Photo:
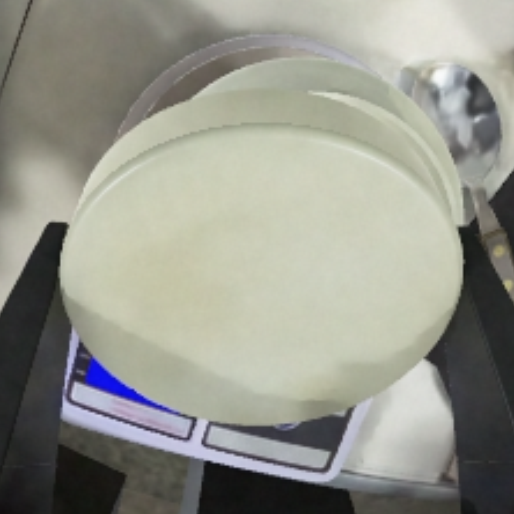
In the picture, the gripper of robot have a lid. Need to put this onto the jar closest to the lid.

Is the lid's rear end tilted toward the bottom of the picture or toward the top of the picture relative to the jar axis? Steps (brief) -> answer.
Leading end at (261, 258)
10 mm back along its center line: (262, 289)
If it were straight, that would be at (261, 268)
The difference has a component of 22.6 px toward the bottom of the picture
At about 4.9 px/mm, that's 22.6 / 4.9 = 4.6 mm
Its rear end leans asin(4.6 / 10) = 27° that way, so its leading end points toward the top of the picture
Answer: down
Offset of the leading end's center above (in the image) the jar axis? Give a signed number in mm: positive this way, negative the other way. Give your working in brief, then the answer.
Leading end at (261, 258), jar at (313, 242)
Gap along the axis ≈ 18.1 mm
Pushed straight on, it lands at (260, 244)
Its miss has a component of 1.5 px toward the bottom of the picture
Scale that way ≈ 4.11 px/mm
Offset = 1.5 / 4.11 = 0.4 mm
Answer: -0.4
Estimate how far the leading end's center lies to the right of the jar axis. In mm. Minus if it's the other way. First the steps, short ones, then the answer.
Leading end at (261, 258), jar at (313, 242)
Gap along the axis ≈ 18.1 mm
Pushed straight on, it lands at (260, 244)
Its miss has a component of 53.9 px to the left
Scale that way ≈ 4.26 px/mm
Offset = 53.9 / 4.26 = 12.7 mm
Answer: -12.7
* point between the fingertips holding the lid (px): (252, 237)
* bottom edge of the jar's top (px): (312, 383)
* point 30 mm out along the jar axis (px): (328, 267)
